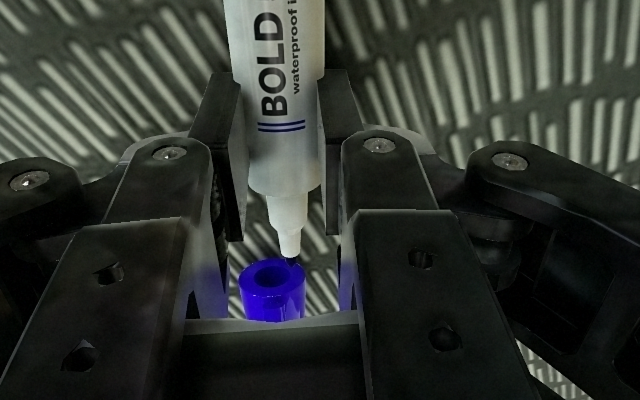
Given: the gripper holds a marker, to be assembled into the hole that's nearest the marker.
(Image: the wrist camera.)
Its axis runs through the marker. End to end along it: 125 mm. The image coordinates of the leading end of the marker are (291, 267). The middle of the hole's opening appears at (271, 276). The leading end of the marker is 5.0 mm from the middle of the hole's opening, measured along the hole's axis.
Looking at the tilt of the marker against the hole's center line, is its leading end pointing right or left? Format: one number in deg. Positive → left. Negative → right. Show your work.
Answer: Leading end at (291, 267)
50 mm back along its center line: (283, 144)
If it were straight, that would be at (284, 143)
The difference has a component of 1.4 px left
At about 3.92 px/mm, that's 1.4 / 3.92 = 0.4 mm
Its tail end leans asin(0.4 / 50) = 0° that way
=> 0
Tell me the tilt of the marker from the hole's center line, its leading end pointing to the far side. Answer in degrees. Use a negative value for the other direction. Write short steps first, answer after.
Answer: If it were straight, the marker would be seen about 39° from end-on
It's seen about 39° from end-on
Its tail end leans 39 - 39 = 0°
=> 0
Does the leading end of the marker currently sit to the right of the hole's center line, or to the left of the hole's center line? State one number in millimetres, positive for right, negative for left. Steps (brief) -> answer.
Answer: Leading end at (291, 267), hole at (271, 276)
Gap along the axis ≈ 5.0 mm
Pushed straight in, it lands at (292, 276)
Its miss has a component of 20.3 px right
Scale that way ≈ 2.97 px/mm
Offset = 20.3 / 2.97 = 6.8 mm
=> 6.8
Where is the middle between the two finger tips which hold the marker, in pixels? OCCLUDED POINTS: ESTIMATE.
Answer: (282, 111)
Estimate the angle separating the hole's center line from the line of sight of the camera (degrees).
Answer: 38°
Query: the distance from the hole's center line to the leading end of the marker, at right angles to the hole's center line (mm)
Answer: 6.9 mm
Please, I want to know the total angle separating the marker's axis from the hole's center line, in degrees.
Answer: 0°
